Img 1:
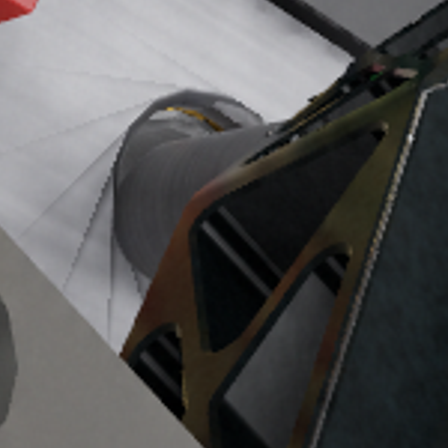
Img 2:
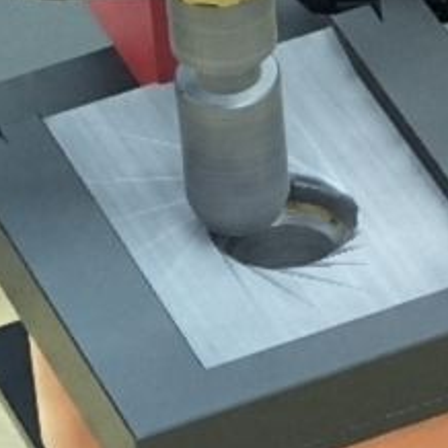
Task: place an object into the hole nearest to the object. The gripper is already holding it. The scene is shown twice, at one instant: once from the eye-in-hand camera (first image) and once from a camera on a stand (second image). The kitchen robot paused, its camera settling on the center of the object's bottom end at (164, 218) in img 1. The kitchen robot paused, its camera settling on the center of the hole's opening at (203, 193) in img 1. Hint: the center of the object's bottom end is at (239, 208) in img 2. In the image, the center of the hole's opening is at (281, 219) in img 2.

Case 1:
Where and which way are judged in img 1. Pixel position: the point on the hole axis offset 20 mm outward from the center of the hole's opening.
(348, 169)
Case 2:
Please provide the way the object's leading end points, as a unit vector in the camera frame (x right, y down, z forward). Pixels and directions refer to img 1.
[-0.56, 0.23, 0.79]
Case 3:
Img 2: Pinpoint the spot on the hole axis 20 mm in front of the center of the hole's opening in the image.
(269, 84)
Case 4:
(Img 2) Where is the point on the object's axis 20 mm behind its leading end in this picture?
(227, 74)
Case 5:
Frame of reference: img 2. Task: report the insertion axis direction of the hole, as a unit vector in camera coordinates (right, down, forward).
[0.08, 0.77, 0.63]
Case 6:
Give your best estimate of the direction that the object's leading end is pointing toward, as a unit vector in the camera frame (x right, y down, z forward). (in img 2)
[0.08, 0.76, 0.64]
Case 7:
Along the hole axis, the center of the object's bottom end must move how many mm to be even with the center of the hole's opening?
0.9 mm
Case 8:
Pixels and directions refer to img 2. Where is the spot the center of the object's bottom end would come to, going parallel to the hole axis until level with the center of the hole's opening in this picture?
(240, 214)
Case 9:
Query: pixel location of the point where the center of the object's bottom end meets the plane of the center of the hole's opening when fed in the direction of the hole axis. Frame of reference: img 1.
(158, 219)
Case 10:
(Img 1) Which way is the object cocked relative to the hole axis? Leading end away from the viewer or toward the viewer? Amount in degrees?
0°
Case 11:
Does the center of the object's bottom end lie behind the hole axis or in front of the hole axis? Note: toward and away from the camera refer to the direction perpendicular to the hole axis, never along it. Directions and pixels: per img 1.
In front
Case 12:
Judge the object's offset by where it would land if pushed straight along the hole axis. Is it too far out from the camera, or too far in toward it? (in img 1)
Too far in toward the camera, 4.7 mm.
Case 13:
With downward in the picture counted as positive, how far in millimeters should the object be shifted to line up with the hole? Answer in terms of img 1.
-1.5 mm
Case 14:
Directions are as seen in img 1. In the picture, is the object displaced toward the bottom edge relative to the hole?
Yes
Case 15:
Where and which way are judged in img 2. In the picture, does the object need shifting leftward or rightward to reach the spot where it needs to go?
It needs shifting rightward.
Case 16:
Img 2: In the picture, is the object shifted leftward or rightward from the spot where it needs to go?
It's shifted leftward.
